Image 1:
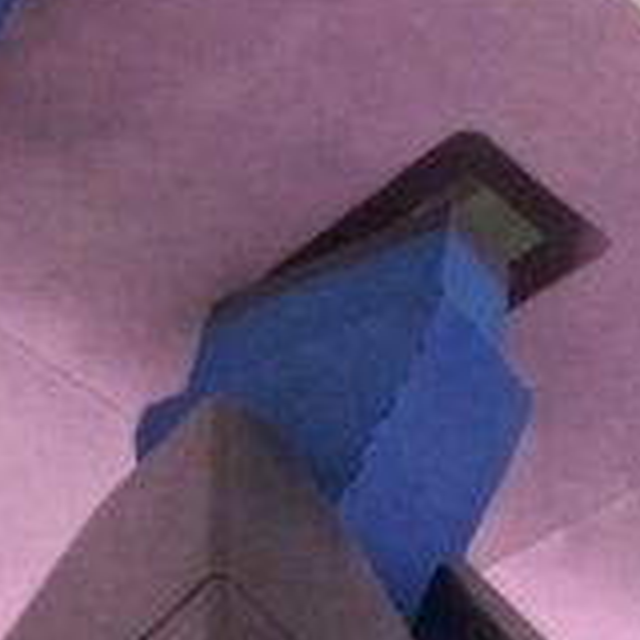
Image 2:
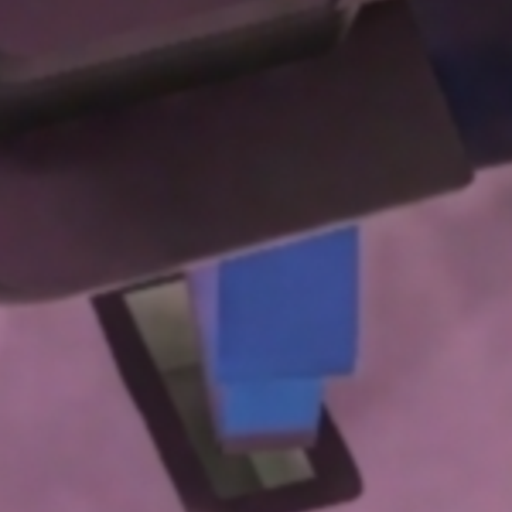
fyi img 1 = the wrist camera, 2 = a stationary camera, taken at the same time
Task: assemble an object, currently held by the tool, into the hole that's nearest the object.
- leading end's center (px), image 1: (358, 287)
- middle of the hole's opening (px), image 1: (402, 282)
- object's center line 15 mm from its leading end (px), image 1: (319, 473)
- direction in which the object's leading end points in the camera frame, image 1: [0.06, -0.68, 0.73]
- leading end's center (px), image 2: (245, 344)
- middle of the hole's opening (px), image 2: (218, 380)
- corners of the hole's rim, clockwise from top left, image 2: (117, 286), (218, 262), (321, 475), (218, 502)
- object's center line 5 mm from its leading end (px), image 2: (251, 299)
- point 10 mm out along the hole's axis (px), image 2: (231, 288)
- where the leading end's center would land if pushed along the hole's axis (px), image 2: (243, 358)
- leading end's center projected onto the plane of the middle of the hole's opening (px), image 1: (361, 271)
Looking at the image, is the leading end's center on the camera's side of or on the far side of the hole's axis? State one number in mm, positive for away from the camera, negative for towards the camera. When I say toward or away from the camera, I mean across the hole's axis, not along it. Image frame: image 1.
-0.3
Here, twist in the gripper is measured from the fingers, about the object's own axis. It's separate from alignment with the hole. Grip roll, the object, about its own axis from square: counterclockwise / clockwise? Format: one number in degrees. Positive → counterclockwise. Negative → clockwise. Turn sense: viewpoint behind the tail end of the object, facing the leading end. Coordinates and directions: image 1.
-13
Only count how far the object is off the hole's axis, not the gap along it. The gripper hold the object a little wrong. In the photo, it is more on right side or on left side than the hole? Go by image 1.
Left side
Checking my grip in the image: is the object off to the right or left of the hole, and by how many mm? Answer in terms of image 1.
Left, 2.6 mm
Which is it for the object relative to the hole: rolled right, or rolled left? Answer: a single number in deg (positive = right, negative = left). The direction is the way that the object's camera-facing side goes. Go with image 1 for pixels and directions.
12
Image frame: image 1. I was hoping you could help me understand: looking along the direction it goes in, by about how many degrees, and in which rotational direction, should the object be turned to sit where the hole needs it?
12° counterclockwise
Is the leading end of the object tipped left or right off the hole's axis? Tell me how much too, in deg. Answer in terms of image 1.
0°
